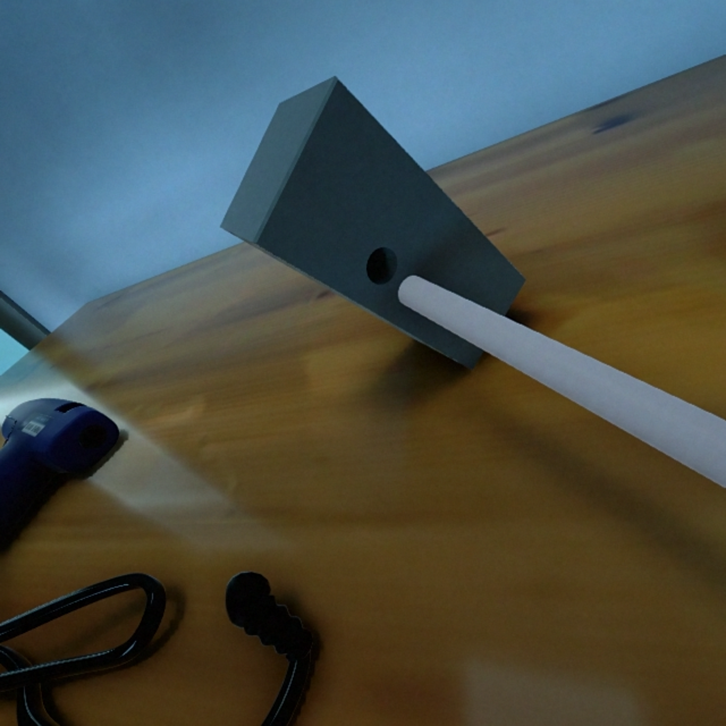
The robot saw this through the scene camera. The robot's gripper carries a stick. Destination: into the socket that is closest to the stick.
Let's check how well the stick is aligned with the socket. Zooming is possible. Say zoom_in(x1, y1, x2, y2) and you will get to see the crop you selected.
zoom_in(340, 200, 490, 350)
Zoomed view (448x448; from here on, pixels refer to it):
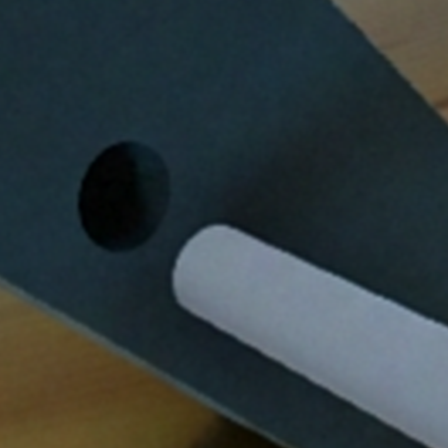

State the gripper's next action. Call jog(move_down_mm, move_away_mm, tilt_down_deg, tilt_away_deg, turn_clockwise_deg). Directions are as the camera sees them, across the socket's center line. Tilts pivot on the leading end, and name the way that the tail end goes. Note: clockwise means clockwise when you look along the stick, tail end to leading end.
jog(-3.1, -5.7, -5, -5, 0)

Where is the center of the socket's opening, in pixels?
(125, 197)

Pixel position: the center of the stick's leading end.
(205, 267)

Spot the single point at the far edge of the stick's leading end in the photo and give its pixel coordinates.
(235, 276)

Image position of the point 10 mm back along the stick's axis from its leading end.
(291, 311)

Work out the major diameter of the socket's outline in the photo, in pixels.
113 px

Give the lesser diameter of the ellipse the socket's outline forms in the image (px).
89 px

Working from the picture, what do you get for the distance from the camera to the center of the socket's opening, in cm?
9.1 cm

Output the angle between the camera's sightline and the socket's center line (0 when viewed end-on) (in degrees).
35 deg

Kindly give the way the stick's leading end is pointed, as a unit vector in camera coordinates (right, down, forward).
[-0.54, -0.47, 0.70]

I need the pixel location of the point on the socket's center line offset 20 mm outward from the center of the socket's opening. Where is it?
(291, 250)

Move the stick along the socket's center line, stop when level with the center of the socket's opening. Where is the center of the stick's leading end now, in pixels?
(164, 252)

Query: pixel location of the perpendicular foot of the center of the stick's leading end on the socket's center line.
(166, 210)
